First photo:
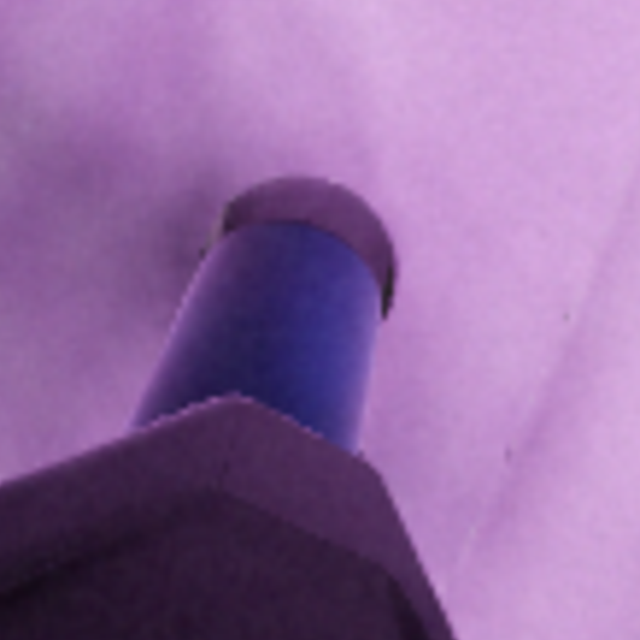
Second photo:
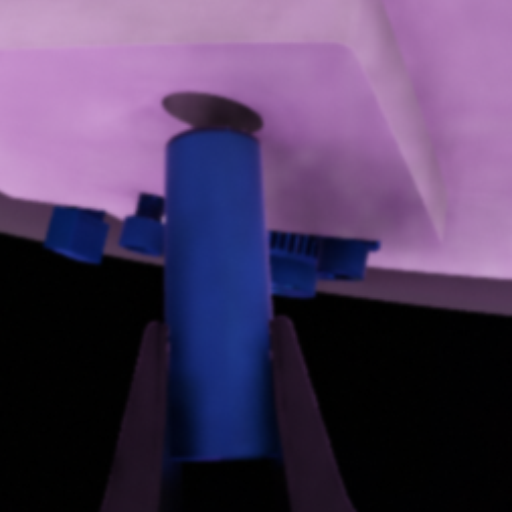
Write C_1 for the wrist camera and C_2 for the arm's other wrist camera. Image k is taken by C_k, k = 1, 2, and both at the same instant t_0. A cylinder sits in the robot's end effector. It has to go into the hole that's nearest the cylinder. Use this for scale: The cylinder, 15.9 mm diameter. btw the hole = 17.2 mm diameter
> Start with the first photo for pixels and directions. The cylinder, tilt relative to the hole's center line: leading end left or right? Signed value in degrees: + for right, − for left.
+4.0
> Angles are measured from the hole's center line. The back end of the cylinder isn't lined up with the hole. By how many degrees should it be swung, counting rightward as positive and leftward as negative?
+4.0°
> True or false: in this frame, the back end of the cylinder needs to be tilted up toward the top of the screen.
True
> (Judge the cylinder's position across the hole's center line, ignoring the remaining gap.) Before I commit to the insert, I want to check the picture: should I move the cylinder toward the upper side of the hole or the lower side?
Move it toward the upper side in the picture.
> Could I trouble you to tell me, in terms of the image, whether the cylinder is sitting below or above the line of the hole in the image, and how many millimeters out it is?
Below, 1.5 mm
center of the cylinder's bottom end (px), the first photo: x=287, y=302
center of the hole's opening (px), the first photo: x=297, y=272
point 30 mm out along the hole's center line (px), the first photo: x=269, y=360
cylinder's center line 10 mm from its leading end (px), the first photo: x=269, y=362
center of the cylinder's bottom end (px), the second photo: x=213, y=146
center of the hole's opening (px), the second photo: x=212, y=115
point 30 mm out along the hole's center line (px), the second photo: x=171, y=290
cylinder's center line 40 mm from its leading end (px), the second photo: x=221, y=395
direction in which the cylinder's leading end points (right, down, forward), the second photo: [-0.05, -0.88, 0.48]
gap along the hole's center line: 0.0057 m
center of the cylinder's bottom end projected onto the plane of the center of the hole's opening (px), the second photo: x=220, y=115
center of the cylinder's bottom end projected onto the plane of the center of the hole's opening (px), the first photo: x=292, y=289
